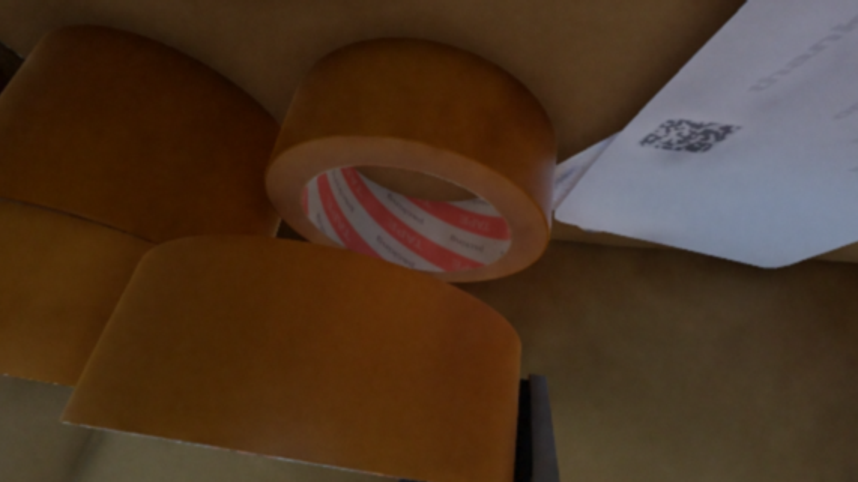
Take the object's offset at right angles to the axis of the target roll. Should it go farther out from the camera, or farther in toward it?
Farther out from the camera, 16.1 mm.
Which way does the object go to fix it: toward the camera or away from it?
Away from the camera, 16.1 mm.
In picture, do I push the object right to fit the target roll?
Yes
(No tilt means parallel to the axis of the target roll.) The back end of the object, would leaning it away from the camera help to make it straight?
Yes
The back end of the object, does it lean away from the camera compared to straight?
No
